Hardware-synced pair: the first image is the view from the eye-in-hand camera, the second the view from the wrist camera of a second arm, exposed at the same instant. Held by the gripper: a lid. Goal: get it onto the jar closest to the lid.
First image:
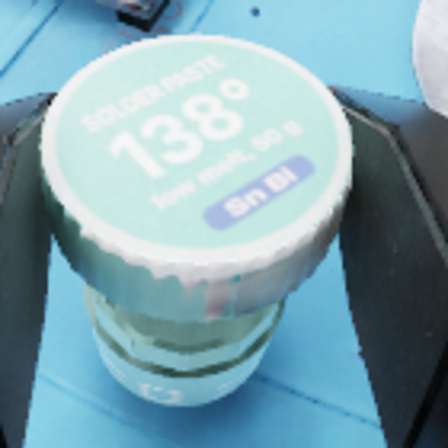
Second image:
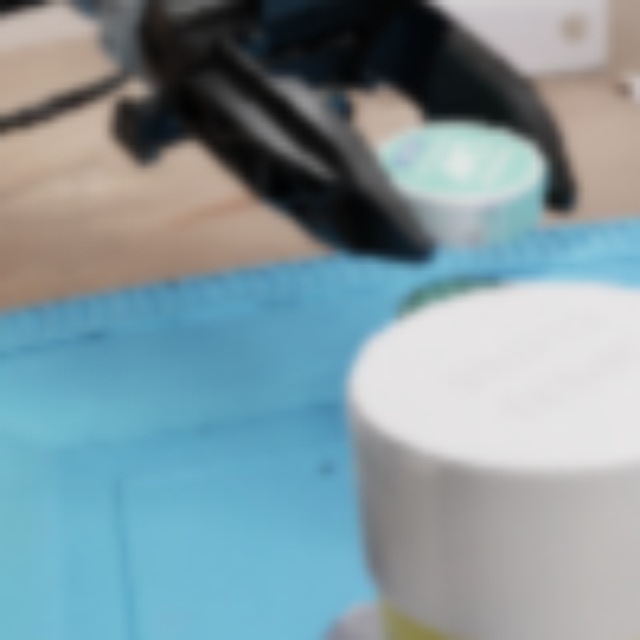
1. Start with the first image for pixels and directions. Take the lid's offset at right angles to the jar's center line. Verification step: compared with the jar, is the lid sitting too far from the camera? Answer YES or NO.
NO

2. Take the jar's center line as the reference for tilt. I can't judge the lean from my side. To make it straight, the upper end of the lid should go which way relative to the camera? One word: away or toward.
toward

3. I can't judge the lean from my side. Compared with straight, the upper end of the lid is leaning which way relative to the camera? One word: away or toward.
away

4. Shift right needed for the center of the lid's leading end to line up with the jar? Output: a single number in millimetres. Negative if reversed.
-0.2

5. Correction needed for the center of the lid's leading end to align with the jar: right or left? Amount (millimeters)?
Left, 0.2 mm

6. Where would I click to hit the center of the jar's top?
(187, 258)

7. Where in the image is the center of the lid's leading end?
(194, 196)

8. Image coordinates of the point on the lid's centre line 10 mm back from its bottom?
(197, 144)

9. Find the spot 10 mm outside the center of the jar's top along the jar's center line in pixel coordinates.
(189, 229)

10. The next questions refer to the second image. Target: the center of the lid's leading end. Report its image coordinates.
(456, 207)

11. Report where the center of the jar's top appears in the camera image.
(468, 306)

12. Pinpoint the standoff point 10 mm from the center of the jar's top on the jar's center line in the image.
(466, 267)

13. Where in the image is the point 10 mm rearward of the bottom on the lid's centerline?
(458, 168)

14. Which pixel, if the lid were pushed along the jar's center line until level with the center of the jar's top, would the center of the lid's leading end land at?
(461, 302)

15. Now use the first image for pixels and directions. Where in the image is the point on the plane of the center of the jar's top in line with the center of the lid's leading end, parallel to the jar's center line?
(187, 273)

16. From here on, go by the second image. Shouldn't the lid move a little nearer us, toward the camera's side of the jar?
Yes

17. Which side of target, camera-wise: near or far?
Far.
